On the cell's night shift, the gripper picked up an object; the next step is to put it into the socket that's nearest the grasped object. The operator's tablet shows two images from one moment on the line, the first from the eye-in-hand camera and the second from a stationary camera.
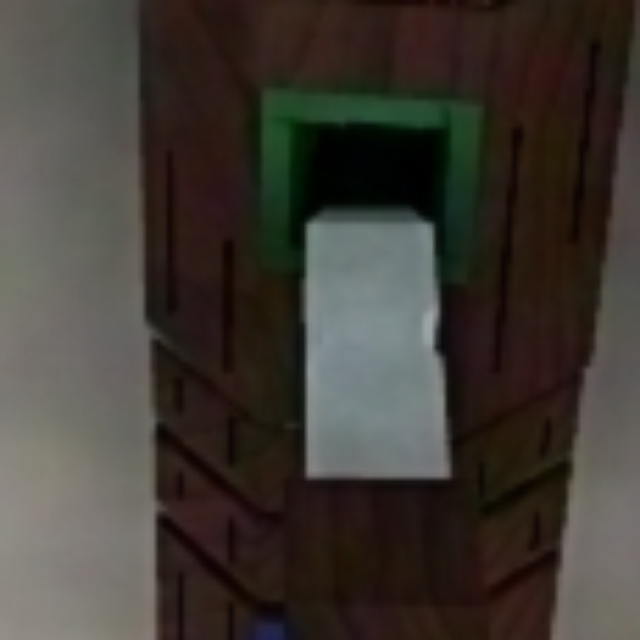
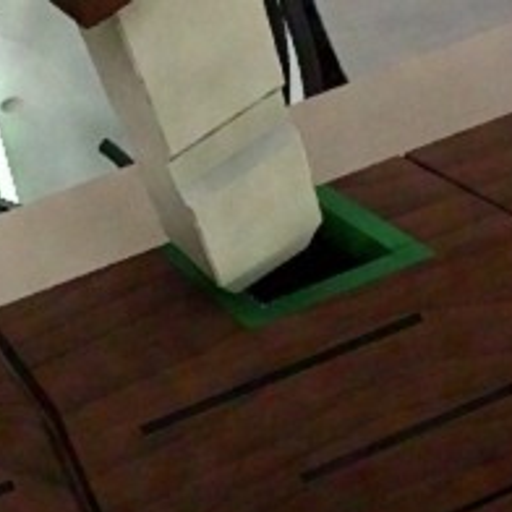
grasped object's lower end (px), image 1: [366, 236]
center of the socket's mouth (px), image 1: [367, 189]
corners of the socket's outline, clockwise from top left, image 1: [296, 122], [444, 132], [435, 253], [293, 243]
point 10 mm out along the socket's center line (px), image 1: [360, 247]
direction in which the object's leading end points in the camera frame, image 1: [0.05, -0.71, 0.71]
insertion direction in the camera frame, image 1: [0.15, -0.50, 0.85]
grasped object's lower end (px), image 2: [249, 252]
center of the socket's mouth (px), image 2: [288, 250]
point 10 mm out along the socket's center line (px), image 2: [282, 159]
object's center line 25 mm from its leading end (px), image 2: [175, 37]
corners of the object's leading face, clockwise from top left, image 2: [185, 257], [265, 204], [317, 247], [233, 303]
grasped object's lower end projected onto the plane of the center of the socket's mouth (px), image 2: [251, 265]
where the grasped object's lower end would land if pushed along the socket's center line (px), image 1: [367, 227]
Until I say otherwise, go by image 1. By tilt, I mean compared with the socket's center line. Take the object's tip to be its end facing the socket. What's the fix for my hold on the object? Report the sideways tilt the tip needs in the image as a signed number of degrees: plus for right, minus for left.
6.2°
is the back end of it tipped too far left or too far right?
right
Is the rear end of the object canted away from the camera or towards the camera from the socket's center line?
away
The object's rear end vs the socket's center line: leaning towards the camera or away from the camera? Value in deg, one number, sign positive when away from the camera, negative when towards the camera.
14.4
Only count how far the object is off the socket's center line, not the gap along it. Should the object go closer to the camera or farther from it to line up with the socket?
Closer
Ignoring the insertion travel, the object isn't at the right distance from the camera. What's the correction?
Bring it closer to the camera.
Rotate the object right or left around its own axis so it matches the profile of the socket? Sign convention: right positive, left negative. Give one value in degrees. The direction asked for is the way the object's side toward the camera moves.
0.6
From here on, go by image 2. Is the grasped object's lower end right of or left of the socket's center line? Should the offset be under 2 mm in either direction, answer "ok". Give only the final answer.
left
